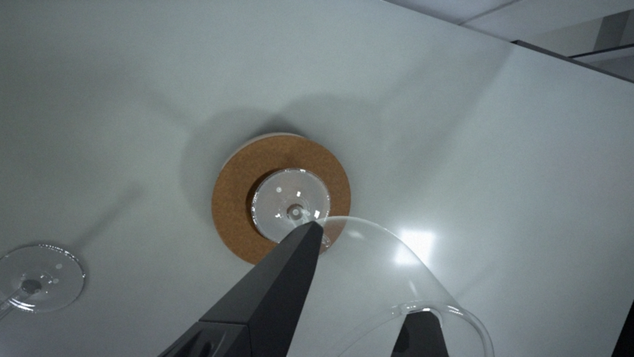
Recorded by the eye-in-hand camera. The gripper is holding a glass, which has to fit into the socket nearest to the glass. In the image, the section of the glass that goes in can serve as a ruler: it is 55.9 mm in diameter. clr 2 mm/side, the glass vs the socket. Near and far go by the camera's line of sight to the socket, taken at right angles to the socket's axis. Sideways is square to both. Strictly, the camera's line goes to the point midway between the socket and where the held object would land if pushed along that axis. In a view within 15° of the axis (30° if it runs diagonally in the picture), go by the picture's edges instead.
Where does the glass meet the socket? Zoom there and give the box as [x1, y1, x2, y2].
[130, 77, 410, 357]
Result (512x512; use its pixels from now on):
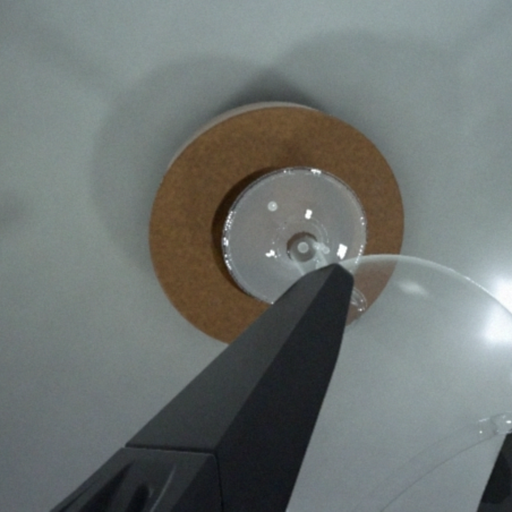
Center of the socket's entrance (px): [284, 235]
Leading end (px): [297, 237]
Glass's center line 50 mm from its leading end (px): [326, 292]
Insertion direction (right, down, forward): [-0.25, -0.22, 0.94]
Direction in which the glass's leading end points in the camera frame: [-0.26, -0.22, 0.94]
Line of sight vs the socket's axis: 20.2 degrees
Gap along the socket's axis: 16 mm
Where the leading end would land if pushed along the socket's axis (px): [290, 225]
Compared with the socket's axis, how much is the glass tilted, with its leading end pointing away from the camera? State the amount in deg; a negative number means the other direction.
0.0
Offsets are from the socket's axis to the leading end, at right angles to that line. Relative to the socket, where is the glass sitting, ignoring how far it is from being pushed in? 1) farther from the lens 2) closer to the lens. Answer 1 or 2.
2
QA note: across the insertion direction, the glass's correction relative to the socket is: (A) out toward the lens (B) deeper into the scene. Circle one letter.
B
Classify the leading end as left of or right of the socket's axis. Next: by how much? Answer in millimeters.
Right, 4 mm
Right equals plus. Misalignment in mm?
4 mm
